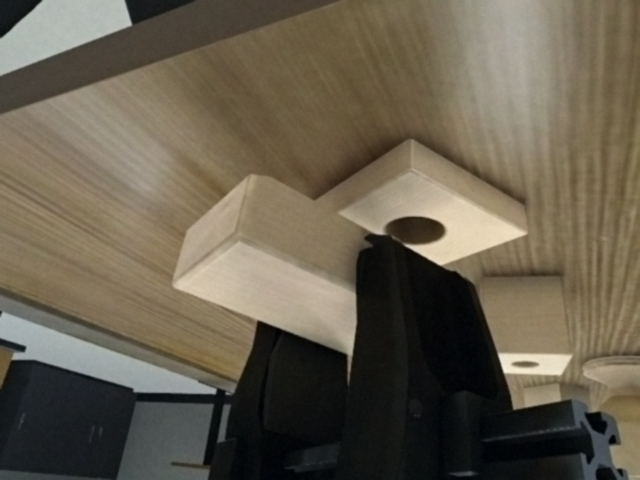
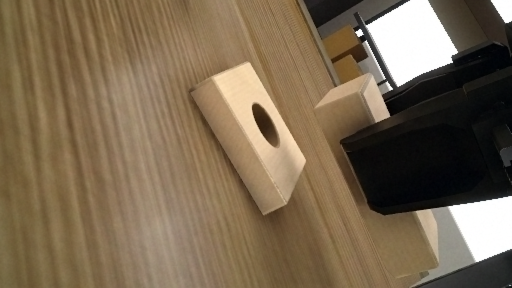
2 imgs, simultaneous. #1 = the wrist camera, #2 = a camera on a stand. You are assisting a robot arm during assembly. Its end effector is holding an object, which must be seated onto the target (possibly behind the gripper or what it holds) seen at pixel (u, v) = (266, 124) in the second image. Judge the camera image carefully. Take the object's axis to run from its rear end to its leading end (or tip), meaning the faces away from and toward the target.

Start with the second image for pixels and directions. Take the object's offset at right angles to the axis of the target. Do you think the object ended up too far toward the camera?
No
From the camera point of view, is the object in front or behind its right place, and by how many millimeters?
Behind, 3.0 mm
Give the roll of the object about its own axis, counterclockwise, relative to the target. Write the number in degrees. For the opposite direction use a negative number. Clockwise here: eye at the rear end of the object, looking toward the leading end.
-1
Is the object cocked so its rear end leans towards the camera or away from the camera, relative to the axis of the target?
Towards
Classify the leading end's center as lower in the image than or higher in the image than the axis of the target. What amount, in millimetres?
31.1 mm lower
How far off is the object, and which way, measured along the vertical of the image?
31.1 mm toward the bottom
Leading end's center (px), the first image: [329, 253]
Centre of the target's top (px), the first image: [414, 231]
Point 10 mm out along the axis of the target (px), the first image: [414, 263]
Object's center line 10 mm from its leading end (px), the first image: [325, 291]
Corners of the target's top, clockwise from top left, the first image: [306, 229], [409, 167], [531, 234], [418, 275]
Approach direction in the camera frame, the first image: [0.10, -0.89, 0.44]
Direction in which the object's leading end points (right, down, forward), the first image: [0.10, -0.84, 0.54]
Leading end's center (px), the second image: [357, 181]
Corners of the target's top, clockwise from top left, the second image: [210, 75], [248, 59], [307, 161], [288, 206]
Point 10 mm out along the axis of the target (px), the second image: [290, 111]
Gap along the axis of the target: 19.0 mm
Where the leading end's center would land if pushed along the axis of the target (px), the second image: [308, 203]
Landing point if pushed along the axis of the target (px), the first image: [336, 186]
